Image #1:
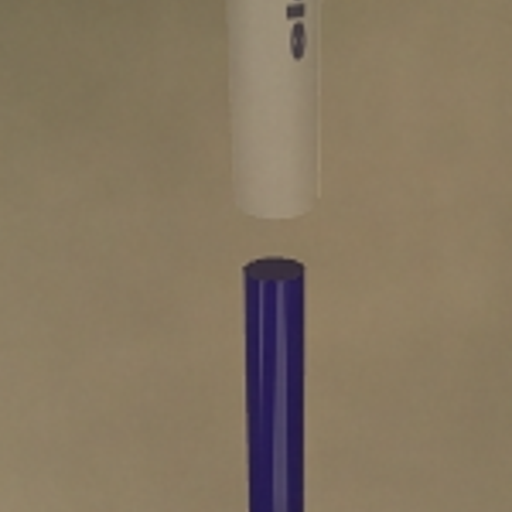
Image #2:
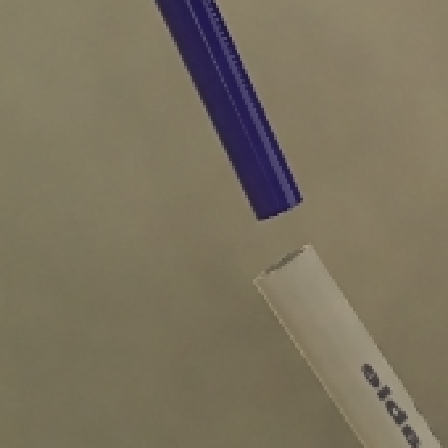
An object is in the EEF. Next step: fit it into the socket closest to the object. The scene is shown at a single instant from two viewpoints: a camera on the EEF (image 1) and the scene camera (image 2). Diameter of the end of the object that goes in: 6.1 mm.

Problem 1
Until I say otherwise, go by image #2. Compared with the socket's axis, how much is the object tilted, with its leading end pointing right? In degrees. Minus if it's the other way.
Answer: -8.6
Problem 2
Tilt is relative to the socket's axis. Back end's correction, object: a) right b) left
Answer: b
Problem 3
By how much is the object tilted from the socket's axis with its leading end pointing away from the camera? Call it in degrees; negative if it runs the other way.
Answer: 6.1
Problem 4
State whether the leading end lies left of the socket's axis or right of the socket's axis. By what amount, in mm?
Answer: 3 mm right
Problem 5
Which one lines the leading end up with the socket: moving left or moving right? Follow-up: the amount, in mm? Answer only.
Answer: 3 mm left
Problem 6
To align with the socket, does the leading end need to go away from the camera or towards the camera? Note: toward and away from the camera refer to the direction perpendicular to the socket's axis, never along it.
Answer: Away
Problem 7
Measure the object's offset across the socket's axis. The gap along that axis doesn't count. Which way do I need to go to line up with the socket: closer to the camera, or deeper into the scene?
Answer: Deeper into the scene.
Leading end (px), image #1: (274, 269)
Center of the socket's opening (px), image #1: (276, 197)
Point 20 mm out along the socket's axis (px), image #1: (279, 357)
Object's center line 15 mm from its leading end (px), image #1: (275, 401)
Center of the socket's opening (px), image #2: (281, 262)
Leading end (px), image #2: (279, 209)
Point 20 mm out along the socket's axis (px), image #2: (189, 122)
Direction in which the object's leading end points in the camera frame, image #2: [0.39, 0.89, 0.25]
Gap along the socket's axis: 6 mm
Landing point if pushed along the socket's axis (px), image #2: (305, 249)
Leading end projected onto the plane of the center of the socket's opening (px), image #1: (273, 218)
